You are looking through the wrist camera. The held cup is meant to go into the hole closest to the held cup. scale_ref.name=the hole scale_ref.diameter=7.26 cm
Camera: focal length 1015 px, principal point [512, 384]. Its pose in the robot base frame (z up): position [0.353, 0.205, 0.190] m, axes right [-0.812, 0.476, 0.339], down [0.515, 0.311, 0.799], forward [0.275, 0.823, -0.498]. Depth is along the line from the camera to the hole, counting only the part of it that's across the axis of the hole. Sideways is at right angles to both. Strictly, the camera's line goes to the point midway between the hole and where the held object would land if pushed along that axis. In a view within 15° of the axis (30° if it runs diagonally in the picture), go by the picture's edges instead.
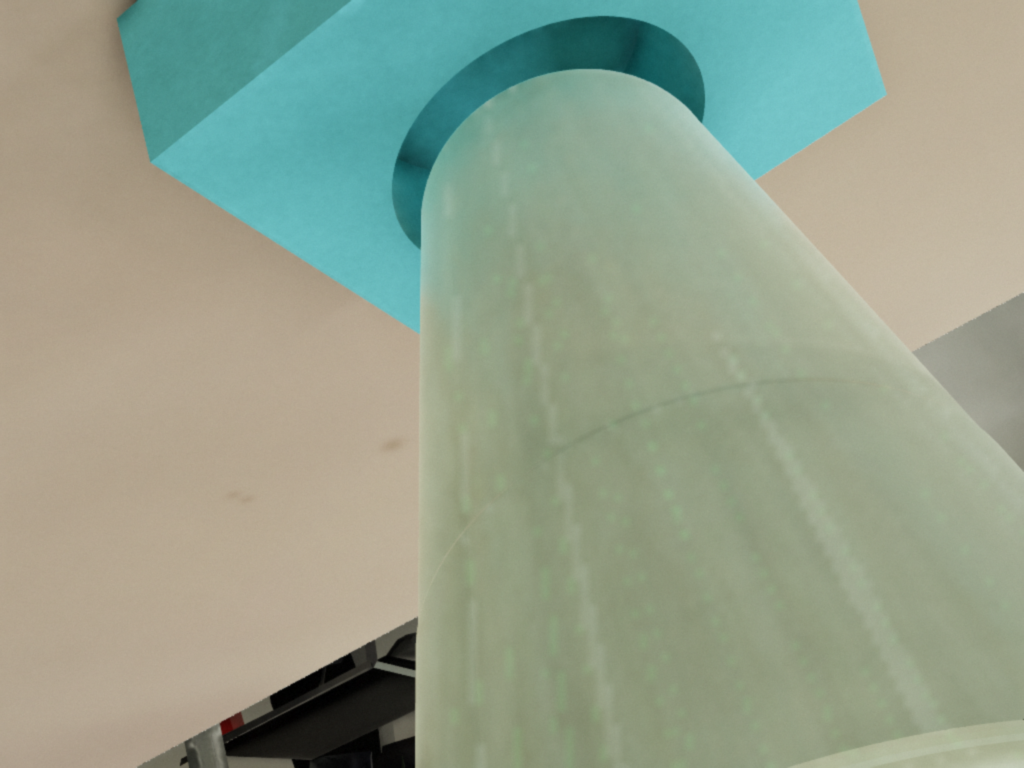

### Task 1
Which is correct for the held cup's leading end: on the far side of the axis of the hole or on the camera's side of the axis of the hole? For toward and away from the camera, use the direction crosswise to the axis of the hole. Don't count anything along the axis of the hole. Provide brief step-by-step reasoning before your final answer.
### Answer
Leading end at [570, 211], hole at [552, 159]
Gap along the axis ≈ 12.1 mm
Pushed straight in, it lands at [550, 172]
Its miss has a component of 11.0 px away from the camera
Scale that way ≈ 2.95 px/mm
Offset = 11.0 / 2.95 = 3.7 mm
Answer: Far side

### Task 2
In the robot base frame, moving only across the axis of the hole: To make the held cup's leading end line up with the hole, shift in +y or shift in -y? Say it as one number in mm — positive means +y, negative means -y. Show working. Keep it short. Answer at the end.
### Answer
Move right ≈ 1.6 mm, along [-0.99, 0.17, 0.00]
Move away from the camera ≈ -3.7 mm, along [0.17, 0.99, 0.00]
y: 1.6 × 0.17 + -3.7 × 0.99 = -3.4 mm
Answer: -3.4

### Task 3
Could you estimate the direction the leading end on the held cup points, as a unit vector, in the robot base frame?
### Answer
[0.01, 0.38, -0.92]

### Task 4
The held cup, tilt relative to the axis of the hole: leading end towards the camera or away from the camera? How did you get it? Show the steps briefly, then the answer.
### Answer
If it were straight, the held cup would be seen about 53° from end-on
It's seen about 31° from end-on
Its rear end leans 53 - 31 = 22° towards the camera, so its leading end points away from the camera
Answer: Away

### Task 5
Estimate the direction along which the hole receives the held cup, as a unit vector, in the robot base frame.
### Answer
[0.00, 0.00, -1.00]

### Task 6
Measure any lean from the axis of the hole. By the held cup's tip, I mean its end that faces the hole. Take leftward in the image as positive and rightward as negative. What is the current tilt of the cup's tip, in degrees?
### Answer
-3°

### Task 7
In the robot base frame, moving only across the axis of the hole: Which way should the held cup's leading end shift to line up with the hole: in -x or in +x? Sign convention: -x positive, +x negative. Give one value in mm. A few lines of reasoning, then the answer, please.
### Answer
Move right ≈ 1.6 mm, along [-0.99, 0.17, 0.00]
Move away from the camera ≈ -3.7 mm, along [0.17, 0.99, 0.00]
x: 1.6 × -0.99 + -3.7 × 0.17 = -2.2 mm
Answer: +2.2

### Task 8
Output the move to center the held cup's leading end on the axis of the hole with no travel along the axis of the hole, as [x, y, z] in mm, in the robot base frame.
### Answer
[-2.2, -3.4, 0.0]
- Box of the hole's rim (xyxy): [393, 16, 703, 271]
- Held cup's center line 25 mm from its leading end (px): [593, 273]
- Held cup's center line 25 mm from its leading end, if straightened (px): [615, 299]
